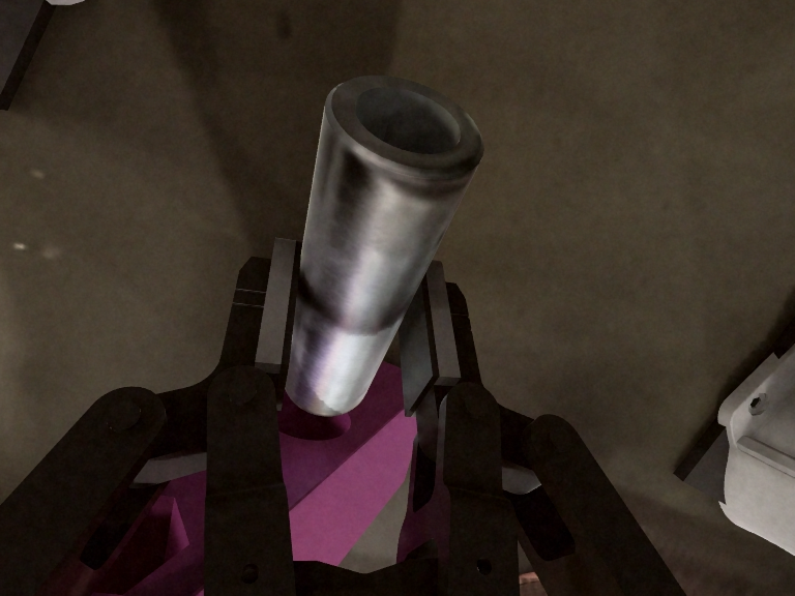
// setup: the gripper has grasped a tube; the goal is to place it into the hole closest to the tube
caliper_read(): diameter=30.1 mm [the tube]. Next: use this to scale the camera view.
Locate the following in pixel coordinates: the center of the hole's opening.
(307, 414)

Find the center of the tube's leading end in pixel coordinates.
(326, 376)

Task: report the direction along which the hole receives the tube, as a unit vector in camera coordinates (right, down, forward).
[-0.25, 0.94, 0.23]

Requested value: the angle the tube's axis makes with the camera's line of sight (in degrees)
28.2

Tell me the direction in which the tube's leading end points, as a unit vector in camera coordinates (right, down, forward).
[-0.26, 0.59, 0.76]

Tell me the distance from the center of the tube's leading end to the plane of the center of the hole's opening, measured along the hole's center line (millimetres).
19.5

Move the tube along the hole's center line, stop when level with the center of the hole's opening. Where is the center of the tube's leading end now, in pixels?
(314, 425)

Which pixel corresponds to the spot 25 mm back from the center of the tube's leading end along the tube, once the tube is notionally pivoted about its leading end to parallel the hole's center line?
(342, 309)

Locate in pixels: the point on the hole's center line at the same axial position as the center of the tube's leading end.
(318, 367)

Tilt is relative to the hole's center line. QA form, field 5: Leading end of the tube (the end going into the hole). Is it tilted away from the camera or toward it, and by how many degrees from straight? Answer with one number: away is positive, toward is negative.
37.2°

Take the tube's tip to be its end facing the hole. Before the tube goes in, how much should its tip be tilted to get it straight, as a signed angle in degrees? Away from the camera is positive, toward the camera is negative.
-37.2°

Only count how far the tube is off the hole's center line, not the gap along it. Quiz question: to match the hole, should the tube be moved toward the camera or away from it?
Away from it

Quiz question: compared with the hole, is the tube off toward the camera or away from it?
Toward it
